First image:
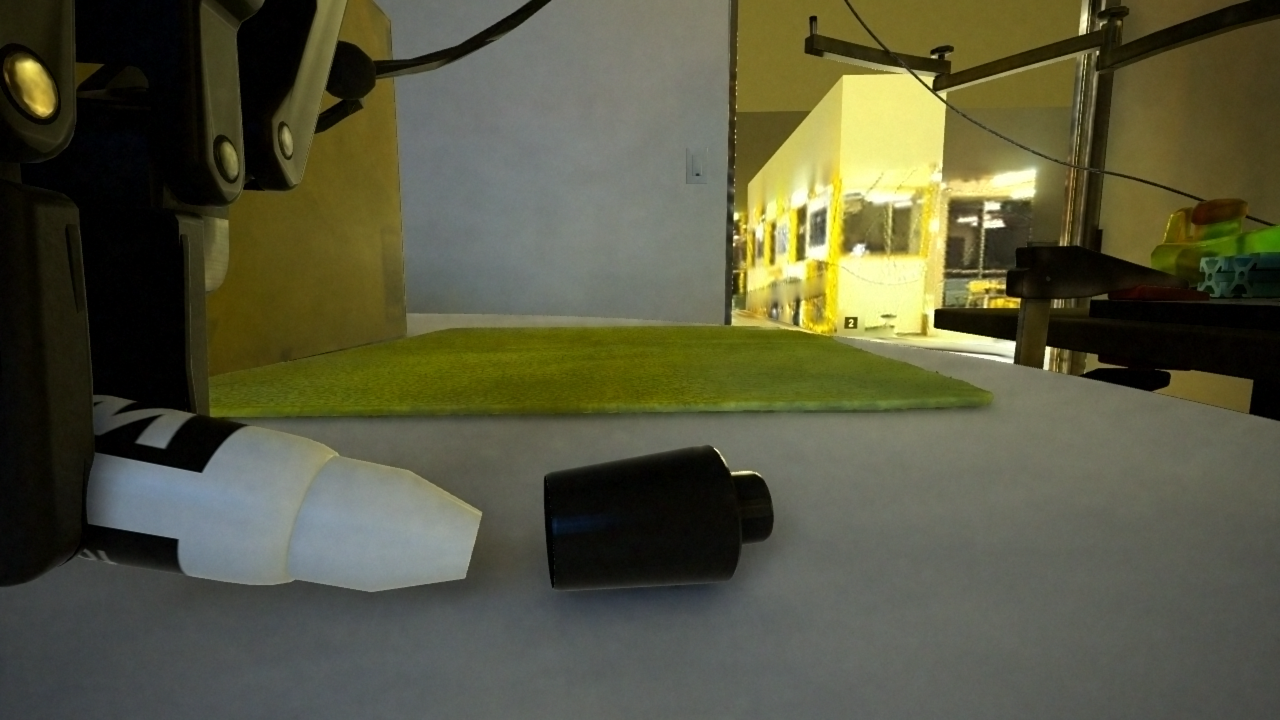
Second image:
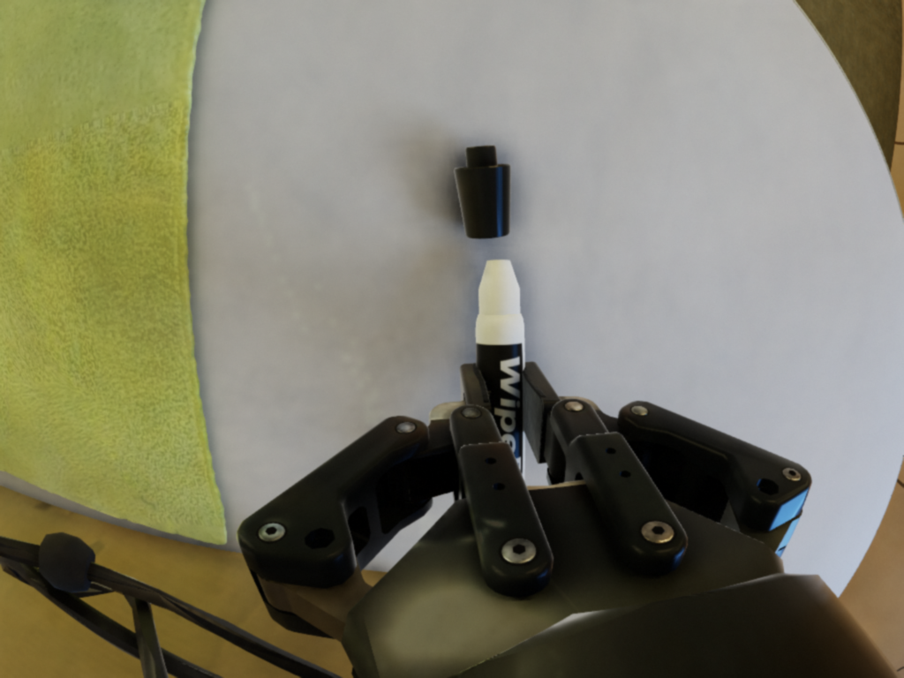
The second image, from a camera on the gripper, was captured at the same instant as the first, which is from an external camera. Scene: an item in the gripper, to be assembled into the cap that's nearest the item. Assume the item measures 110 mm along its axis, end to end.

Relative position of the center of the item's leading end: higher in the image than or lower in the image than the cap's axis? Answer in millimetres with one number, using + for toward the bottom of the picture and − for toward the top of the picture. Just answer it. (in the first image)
1

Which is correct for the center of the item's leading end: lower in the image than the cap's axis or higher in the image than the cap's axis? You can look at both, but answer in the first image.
lower

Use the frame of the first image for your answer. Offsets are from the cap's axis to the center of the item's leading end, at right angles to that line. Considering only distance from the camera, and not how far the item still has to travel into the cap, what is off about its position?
It is too close to the camera

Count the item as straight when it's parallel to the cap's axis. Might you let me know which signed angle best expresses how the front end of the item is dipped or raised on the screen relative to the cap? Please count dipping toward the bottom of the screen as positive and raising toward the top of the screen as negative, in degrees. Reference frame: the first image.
+17.2°

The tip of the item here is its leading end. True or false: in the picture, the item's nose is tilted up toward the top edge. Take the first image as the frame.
False
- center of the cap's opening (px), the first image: (551, 530)
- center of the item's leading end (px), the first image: (473, 544)
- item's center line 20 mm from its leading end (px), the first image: (304, 512)
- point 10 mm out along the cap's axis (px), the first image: (473, 539)
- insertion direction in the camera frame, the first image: [0.97, -0.05, 0.23]
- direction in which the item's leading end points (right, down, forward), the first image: [0.95, 0.25, 0.18]
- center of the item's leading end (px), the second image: (498, 260)
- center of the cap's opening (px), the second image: (487, 233)
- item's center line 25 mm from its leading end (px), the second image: (499, 331)
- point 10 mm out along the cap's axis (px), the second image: (489, 261)
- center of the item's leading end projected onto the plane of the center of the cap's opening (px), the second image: (496, 233)
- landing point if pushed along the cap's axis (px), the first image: (552, 535)
